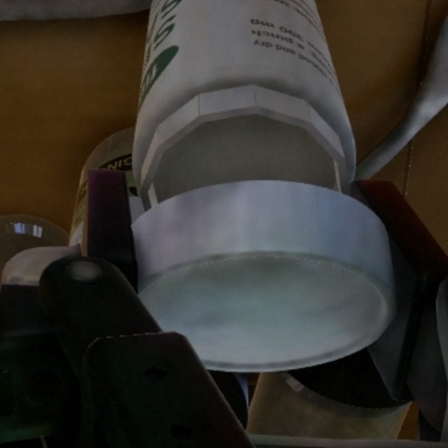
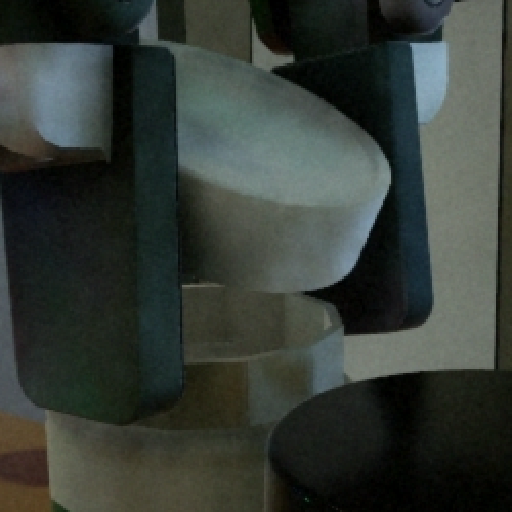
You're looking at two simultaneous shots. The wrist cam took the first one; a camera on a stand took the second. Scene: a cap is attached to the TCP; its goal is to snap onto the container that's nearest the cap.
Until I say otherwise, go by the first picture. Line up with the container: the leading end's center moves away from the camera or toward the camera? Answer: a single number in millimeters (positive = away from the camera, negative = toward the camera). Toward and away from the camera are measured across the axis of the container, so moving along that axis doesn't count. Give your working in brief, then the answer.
The first picture: leading end at (251, 251), container at (245, 198)
The second picture: leading end at (198, 198), container at (200, 319)
Let g be the gap along the axis, d the offset away from the first picture's camera, and s the offset to the right in the first picture
s ≈ 0.1 mm
In the first picture it looks 8.5 mm out along the axis: 0.54 g + 0.84 d = 8.5
In the second picture it looks 14.9 mm out along the axis: 0.96 g - 0.15 d + 0.24 s = 14.9
Solving: g = 15.5 mm, d = 0.1 mm
Final answer: -0.1

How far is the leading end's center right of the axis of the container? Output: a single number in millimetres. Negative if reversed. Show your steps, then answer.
Leading end at (251, 251), container at (245, 198)
Gap along the axis ≈ 15.5 mm
Pushed straight on, it lands at (245, 199)
Its miss has a component of 0.6 px right
Scale that way ≈ 5.88 px/mm
Offset = 0.6 / 5.88 = 0.1 mm
Final answer: 0.1

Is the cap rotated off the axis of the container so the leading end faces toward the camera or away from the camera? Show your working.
If it were straight, the cap would be seen about 36° from end-on
It's seen about 60° from end-on
Its rear end leans 60 - 36 = 24° away from the camera, so its leading end points toward the camera
Final answer: Toward
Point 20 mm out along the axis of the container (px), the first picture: (252, 267)
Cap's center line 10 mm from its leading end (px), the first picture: (255, 308)
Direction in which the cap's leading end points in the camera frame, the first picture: [0.05, -0.81, 0.58]
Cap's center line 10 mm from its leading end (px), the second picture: (225, 127)
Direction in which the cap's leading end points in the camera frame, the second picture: [-0.31, 0.83, 0.46]
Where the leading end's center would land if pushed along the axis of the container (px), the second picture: (202, 319)
